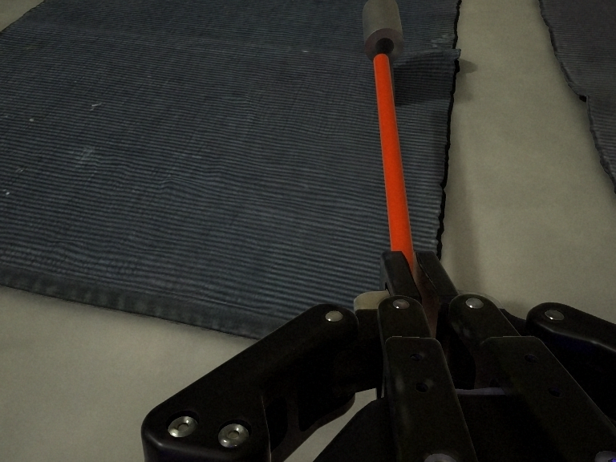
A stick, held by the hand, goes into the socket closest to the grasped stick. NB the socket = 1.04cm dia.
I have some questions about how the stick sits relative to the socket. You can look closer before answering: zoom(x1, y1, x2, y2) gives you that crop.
zoom(330, 20, 430, 120)
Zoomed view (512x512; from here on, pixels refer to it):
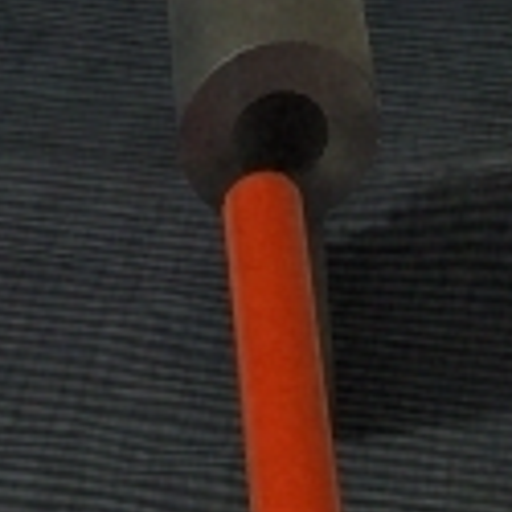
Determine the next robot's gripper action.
Swing the stick's back end 4.3° nearer to the camera, pivoting on its leading end. Shift the stick 3 mm to the right. Then guide it straight in.
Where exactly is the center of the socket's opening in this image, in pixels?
(279, 137)
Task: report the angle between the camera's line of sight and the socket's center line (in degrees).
29.1
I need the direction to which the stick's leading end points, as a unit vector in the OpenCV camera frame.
[0.02, -0.81, 0.59]
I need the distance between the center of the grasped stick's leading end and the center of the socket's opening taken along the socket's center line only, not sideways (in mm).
12
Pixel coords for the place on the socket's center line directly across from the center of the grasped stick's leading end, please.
(286, 195)
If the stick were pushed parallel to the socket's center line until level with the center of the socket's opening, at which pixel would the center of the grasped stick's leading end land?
(255, 146)
